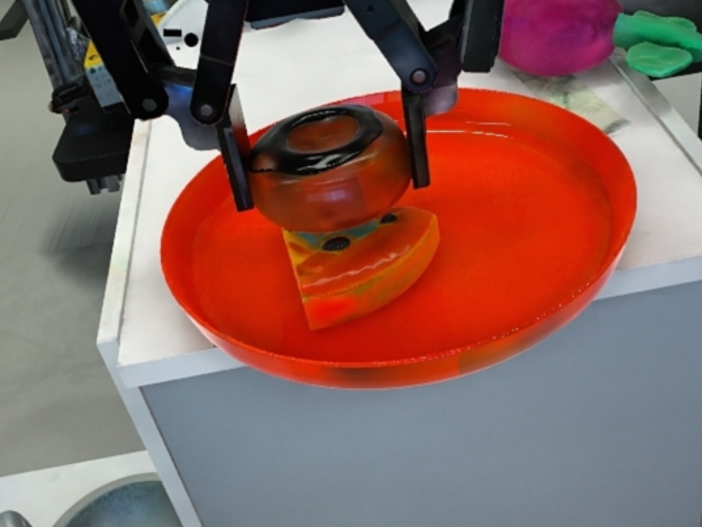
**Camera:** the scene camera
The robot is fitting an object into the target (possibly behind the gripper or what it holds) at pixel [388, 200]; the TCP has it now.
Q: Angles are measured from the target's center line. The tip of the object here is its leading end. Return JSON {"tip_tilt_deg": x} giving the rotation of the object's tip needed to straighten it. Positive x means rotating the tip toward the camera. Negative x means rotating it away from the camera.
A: {"tip_tilt_deg": -2}
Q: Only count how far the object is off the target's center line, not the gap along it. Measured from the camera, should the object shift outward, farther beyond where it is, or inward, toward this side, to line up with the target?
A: Outward
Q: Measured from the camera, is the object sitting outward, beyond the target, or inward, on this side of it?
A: Inward
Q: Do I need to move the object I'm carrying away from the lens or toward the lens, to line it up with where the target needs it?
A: I need to move it away from the lens.
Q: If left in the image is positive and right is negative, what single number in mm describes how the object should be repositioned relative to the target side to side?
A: -19 mm
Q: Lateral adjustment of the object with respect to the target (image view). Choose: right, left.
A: Right
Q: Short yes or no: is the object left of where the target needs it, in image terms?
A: Yes
